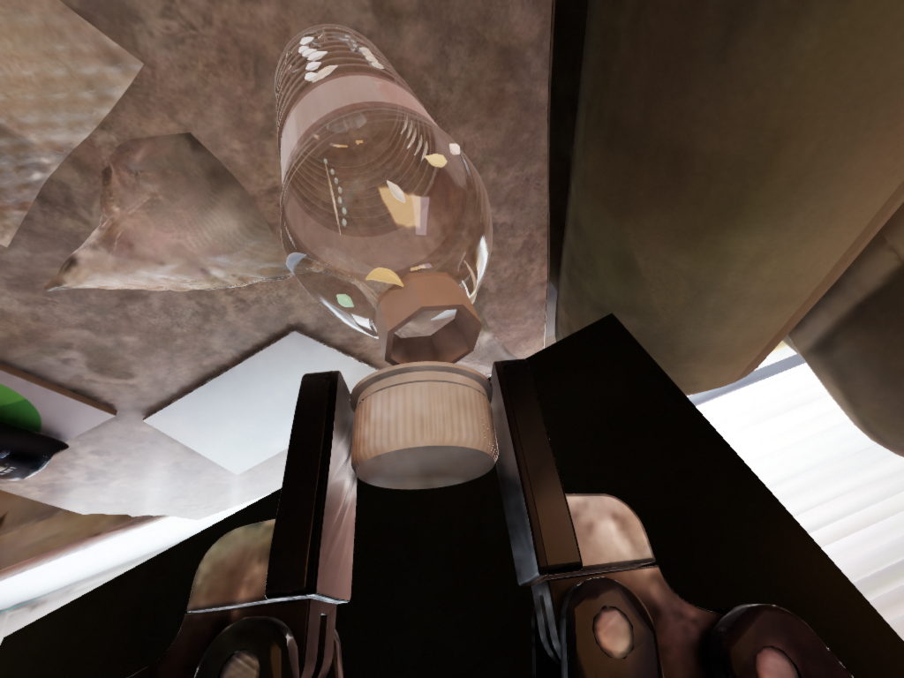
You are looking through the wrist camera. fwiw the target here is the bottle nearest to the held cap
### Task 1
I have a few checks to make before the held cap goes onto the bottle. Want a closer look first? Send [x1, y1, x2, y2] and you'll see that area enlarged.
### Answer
[280, 270, 550, 540]
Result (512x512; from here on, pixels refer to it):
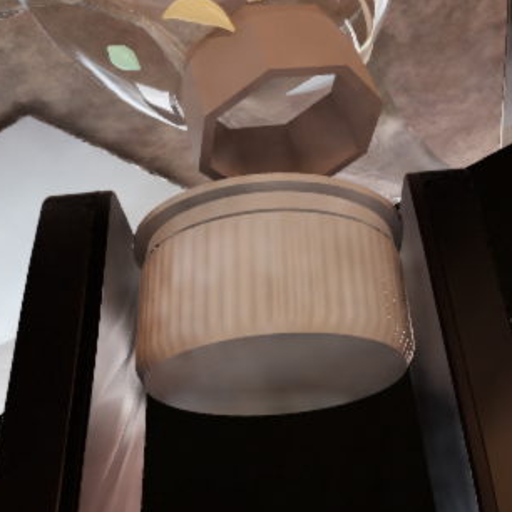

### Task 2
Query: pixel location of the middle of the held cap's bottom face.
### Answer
[271, 242]

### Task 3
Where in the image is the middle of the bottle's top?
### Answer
[292, 136]

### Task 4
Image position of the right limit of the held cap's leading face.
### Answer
[403, 223]

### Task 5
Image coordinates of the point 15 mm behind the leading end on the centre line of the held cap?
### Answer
[277, 373]

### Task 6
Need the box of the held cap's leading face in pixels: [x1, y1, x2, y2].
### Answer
[134, 170, 403, 295]

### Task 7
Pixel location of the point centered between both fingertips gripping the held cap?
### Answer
[269, 222]

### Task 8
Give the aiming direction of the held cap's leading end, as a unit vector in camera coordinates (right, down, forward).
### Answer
[-0.09, -0.81, 0.58]

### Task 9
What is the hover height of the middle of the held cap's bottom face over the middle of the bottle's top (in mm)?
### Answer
12.4 mm

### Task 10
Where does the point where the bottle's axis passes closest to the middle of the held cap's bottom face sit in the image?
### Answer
[322, 214]

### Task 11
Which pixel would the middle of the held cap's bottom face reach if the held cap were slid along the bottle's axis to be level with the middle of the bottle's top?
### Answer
[245, 162]

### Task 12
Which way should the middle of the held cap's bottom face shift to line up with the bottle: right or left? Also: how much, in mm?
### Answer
Right, 6.5 mm

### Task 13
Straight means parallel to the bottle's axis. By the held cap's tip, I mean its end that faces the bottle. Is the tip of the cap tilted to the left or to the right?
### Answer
The tip is tilted to the right.

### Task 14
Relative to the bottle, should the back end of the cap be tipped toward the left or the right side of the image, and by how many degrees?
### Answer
Toward the right side, 13.5 degrees

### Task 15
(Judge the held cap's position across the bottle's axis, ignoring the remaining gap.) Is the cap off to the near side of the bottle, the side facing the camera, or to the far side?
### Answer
far

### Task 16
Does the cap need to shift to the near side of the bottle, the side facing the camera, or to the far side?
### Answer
near

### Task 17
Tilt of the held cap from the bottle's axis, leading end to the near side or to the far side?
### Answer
Near side

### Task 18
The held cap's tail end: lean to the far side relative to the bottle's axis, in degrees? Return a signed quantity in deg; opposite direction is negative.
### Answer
4.3
